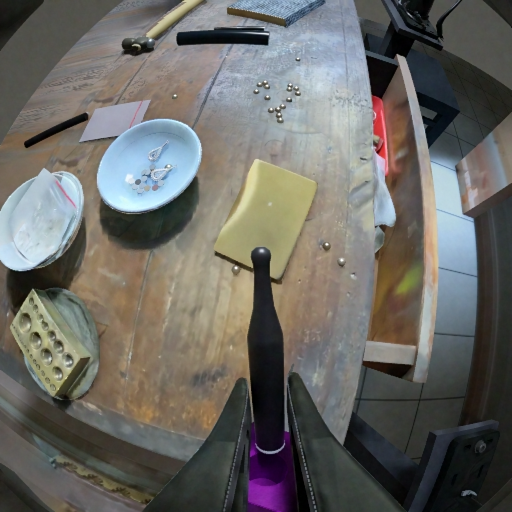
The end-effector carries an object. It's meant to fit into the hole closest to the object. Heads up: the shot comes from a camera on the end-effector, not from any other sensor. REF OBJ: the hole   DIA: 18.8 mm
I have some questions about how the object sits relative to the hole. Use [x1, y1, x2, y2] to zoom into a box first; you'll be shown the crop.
[170, 340, 340, 510]
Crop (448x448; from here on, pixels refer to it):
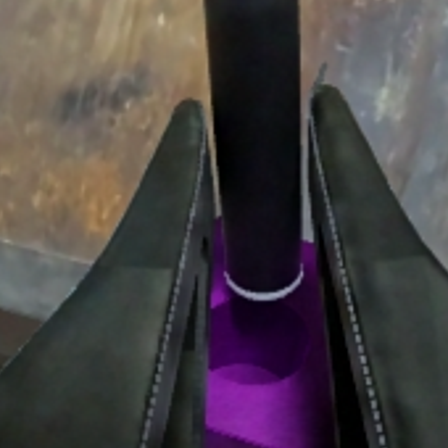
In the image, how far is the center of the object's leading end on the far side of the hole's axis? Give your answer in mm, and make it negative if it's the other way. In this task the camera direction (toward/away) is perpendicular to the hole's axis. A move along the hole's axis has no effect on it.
10
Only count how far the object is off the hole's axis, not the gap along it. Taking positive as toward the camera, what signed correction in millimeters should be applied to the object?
+10 mm
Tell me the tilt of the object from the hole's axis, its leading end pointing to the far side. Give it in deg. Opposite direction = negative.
-5
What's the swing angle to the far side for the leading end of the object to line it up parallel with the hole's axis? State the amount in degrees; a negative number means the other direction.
5
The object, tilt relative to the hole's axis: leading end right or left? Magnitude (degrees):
7° right
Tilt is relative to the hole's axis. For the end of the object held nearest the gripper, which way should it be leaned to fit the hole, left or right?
right
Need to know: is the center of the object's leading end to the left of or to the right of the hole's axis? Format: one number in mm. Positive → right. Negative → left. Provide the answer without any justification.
0
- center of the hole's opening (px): (253, 339)
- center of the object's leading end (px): (264, 279)
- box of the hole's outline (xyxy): [195, 296, 310, 385]
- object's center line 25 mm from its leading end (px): (260, 177)
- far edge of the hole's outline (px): (260, 296)
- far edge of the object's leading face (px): (268, 255)
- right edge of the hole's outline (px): (310, 345)
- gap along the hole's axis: 5 mm
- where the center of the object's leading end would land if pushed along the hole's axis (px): (262, 293)
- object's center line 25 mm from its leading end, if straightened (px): (279, 188)
